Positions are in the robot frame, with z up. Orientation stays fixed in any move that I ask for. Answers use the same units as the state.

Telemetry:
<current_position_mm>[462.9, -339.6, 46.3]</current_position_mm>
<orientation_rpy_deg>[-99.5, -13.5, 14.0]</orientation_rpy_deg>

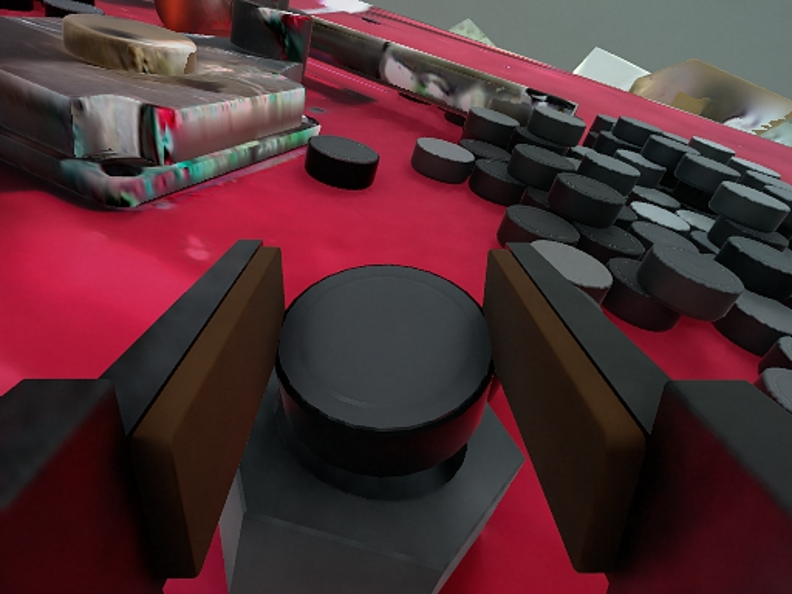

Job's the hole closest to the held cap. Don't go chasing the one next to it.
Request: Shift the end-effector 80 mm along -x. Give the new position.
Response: [382.9, -339.6, 46.3]

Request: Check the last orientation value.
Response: [-99.5, -13.5, 14.0]

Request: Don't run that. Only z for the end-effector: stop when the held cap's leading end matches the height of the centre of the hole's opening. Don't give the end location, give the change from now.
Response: [0.0, 0.0, -6.2]
